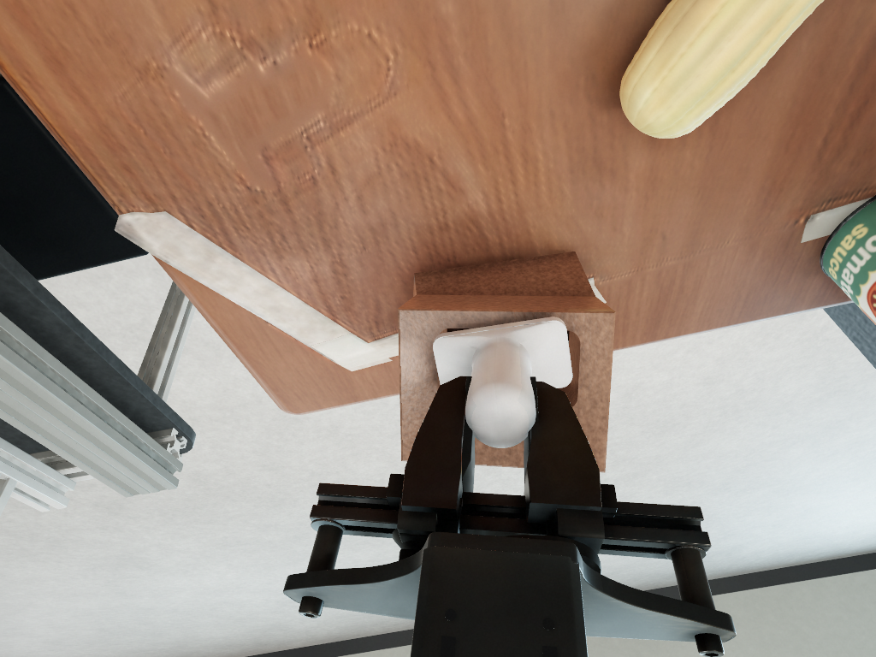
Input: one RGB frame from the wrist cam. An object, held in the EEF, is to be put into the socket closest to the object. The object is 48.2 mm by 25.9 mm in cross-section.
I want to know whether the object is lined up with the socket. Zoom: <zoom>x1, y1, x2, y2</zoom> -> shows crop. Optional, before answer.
<zoom>300, 150, 620, 470</zoom>
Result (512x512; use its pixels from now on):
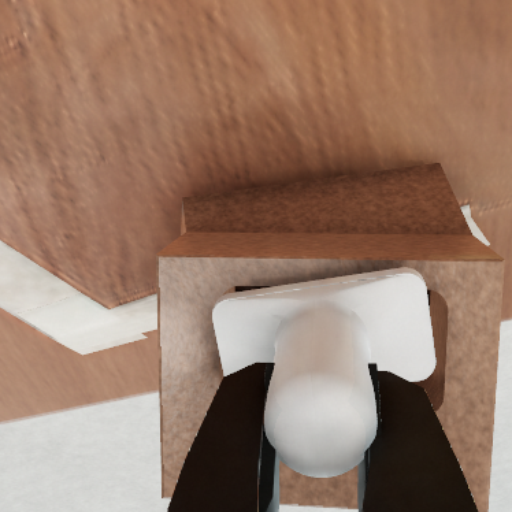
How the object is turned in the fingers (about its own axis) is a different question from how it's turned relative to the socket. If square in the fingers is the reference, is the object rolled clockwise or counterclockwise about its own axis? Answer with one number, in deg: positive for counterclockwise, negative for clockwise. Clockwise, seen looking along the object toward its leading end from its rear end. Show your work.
Across its leading end, its midline runs from [221, 346] to [428, 317]
Square in the fingers, that would run from [219, 329] to [429, 335]
So it's rolled about 10° counterclockwise
Final answer: 10
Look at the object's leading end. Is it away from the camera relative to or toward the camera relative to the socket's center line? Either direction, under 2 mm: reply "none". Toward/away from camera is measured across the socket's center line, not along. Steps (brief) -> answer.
Leading end at [322, 332], socket at [330, 351]
Gap along the axis ≈ 2.3 mm
Pushed straight in, it lands at [322, 329]
Its miss has a component of 21.1 px toward the camera
Scale that way ≈ 4.11 px/mm
Offset = 21.1 / 4.11 = 5.1 mm
Final answer: toward
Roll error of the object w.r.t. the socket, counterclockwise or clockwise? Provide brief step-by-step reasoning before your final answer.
Across its leading end, its midline runs from [221, 346] to [428, 317]
Matched to the socket, that would run from [220, 329] to [429, 335]
So it's rolled about 10° counterclockwise
Final answer: counterclockwise
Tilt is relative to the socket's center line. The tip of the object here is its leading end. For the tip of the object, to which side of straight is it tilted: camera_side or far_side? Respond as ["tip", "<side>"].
["tip", "camera_side"]
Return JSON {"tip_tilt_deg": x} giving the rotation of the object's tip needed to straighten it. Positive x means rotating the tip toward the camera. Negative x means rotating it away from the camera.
{"tip_tilt_deg": -5}
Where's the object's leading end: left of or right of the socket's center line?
left
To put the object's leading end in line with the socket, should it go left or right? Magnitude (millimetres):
right, 1.9 mm
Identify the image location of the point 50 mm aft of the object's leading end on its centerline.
[319, 431]
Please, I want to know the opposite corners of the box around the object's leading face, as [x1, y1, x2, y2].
[211, 263, 435, 395]
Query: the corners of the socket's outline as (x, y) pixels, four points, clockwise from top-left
[218, 285], [449, 289], [443, 417], [219, 408]
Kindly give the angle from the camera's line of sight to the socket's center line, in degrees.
16°
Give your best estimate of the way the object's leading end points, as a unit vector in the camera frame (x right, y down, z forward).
[0.13, -0.28, 0.95]
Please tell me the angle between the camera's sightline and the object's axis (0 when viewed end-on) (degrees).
20°
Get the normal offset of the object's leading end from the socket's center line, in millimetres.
5.5 mm
